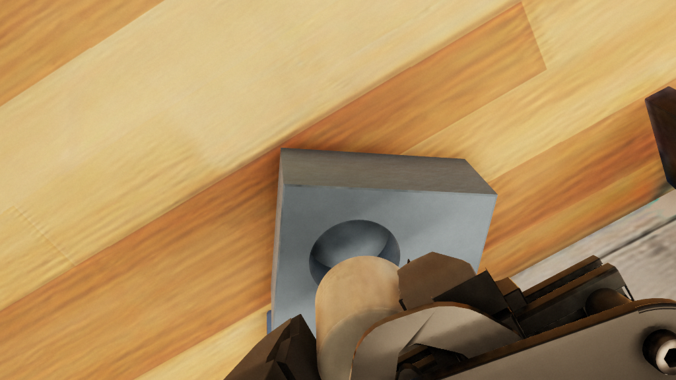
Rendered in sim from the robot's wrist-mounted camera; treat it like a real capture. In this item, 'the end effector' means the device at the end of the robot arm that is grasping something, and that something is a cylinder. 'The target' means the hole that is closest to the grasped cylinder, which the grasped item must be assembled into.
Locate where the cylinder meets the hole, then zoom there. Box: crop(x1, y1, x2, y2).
crop(240, 130, 490, 380)
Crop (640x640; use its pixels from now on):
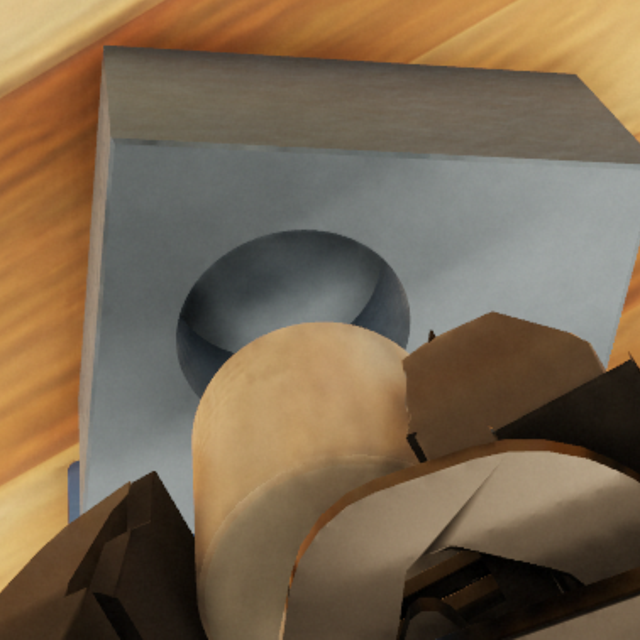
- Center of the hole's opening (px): (294, 334)
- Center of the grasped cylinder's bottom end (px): (317, 432)
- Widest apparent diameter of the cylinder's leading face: 251 px
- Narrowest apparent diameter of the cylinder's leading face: 222 px
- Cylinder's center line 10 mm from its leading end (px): (327, 478)
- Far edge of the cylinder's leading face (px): (346, 537)
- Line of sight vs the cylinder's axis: 30 degrees
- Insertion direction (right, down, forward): [-0.12, -0.42, 0.90]
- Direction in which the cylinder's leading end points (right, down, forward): [-0.06, -0.29, 0.95]
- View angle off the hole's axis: 34 degrees
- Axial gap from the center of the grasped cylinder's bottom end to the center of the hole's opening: 26.8 mm
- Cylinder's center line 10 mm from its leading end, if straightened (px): (333, 489)
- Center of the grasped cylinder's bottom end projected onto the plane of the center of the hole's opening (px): (283, 309)

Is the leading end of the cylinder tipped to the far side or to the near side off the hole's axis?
Far side

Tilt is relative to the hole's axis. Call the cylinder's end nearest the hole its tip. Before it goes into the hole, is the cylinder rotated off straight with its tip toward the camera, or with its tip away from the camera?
It's rotated with its tip away from the camera.

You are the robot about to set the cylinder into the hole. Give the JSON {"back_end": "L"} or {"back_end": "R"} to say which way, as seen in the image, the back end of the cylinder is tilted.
{"back_end": "L"}

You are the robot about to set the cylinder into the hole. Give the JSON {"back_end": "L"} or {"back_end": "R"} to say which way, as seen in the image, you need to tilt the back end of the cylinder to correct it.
{"back_end": "R"}

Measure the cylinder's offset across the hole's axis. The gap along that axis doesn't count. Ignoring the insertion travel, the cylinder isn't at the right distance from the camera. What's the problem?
It's too close to the camera.
